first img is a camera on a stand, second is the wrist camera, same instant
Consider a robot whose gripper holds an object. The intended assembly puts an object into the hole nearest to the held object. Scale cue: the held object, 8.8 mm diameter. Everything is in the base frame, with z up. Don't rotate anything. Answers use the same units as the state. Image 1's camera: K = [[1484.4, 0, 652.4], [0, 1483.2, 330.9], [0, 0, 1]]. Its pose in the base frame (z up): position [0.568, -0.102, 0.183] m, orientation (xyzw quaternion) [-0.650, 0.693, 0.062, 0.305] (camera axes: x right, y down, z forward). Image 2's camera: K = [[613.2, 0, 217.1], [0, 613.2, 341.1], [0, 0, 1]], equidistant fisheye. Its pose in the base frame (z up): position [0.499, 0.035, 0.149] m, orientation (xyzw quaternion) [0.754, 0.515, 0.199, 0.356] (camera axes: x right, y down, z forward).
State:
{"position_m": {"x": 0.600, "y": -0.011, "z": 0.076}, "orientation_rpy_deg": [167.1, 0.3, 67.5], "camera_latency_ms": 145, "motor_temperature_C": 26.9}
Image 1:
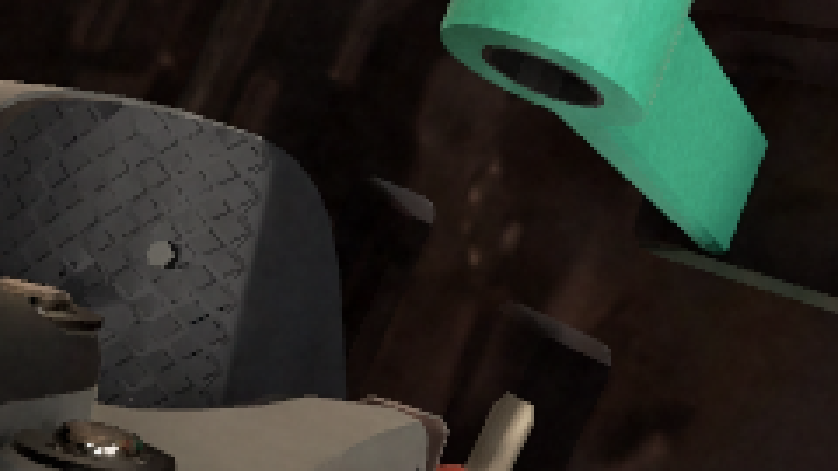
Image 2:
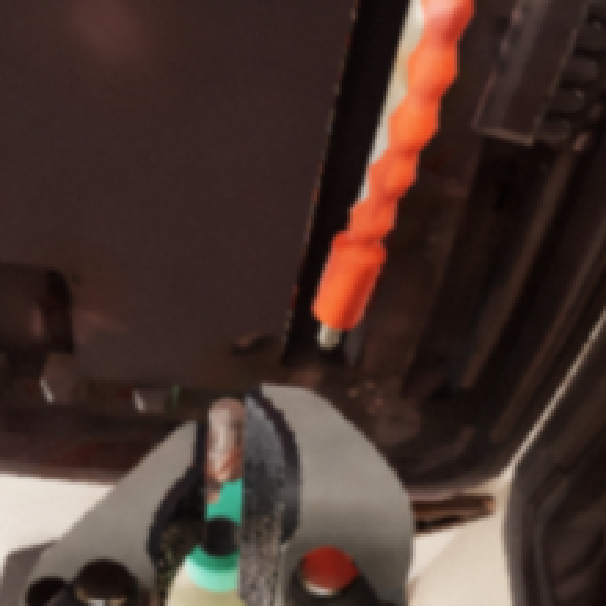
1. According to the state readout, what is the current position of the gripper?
{"x": 0.600, "y": -0.011, "z": 0.076}
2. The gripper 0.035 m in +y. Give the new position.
{"x": 0.600, "y": 0.024, "z": 0.076}
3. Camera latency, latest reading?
145 ms
